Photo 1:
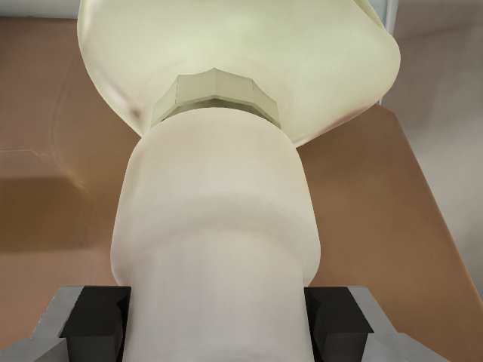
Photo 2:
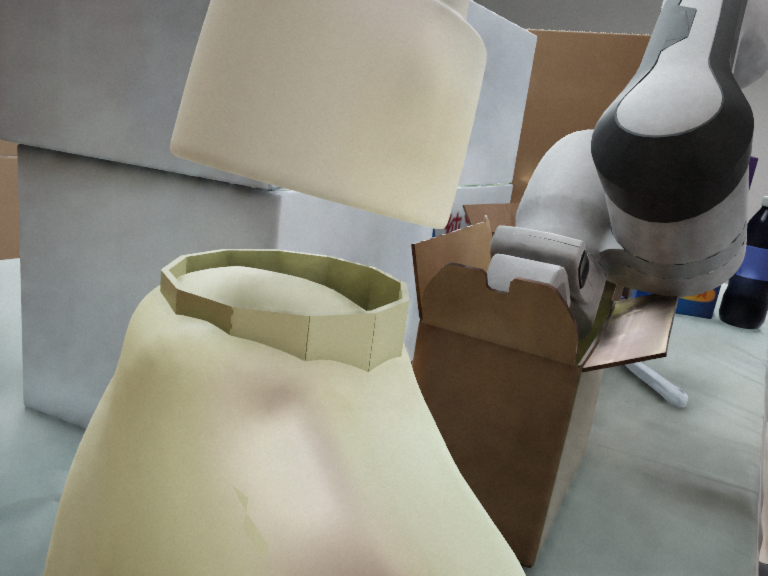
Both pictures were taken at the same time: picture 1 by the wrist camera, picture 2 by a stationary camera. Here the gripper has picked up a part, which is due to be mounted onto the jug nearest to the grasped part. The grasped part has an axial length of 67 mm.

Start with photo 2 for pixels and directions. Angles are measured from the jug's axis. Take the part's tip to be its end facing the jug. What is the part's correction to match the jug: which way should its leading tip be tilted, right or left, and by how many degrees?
Right, 9 degrees
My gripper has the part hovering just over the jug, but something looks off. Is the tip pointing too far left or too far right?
Too far left.
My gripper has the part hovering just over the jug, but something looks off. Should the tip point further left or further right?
Further right.
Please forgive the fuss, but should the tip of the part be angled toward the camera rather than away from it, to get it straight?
No
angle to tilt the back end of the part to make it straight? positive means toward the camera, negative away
+7°
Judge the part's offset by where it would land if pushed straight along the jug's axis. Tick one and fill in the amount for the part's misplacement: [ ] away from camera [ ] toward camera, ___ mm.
Away from camera, 2.2 mm
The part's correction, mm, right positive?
-2.5 mm
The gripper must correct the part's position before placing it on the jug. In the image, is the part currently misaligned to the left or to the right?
To the right
